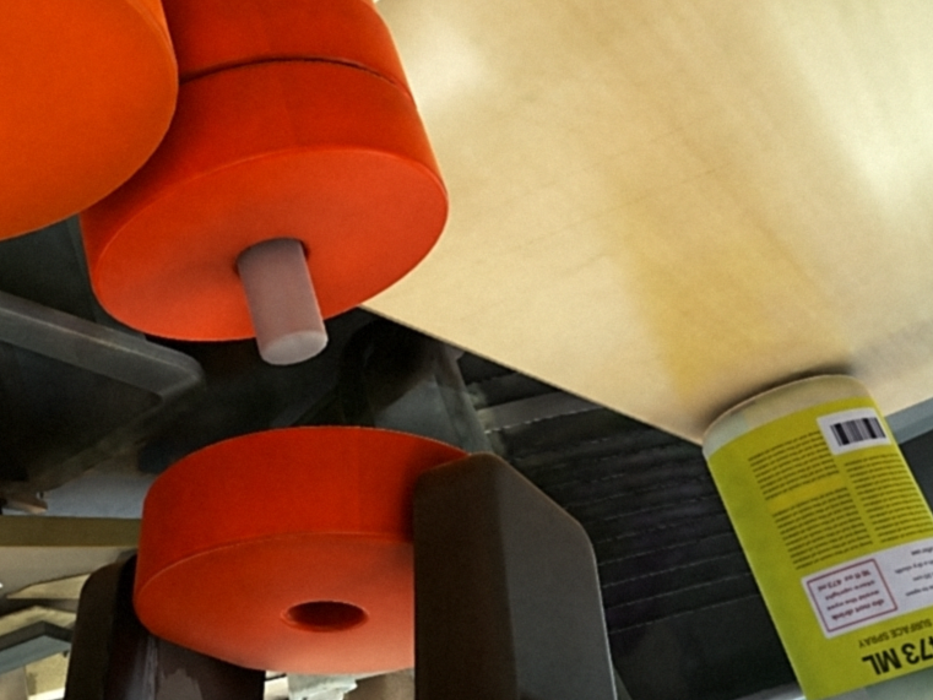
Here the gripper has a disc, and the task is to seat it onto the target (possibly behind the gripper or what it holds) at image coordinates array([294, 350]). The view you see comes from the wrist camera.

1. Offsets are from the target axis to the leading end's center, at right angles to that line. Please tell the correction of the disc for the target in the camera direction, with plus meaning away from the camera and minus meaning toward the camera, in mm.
-8.6 mm
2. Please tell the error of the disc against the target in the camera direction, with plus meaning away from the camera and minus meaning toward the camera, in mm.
+8.6 mm
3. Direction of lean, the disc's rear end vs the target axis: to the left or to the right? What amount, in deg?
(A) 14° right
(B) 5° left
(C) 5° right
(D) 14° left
D
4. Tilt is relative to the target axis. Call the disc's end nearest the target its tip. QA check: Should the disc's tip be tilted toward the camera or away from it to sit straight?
The tip should be tilted 11° toward the camera.
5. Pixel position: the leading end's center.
(331, 515)
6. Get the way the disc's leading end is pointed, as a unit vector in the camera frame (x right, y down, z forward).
[-0.01, -0.82, 0.58]
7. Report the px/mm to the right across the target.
10.2
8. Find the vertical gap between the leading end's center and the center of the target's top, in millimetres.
14.6
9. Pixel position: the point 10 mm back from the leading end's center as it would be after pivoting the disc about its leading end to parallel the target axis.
(357, 613)
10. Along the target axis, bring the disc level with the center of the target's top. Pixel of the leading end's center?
(296, 384)
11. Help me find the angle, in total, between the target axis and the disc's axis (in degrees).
18
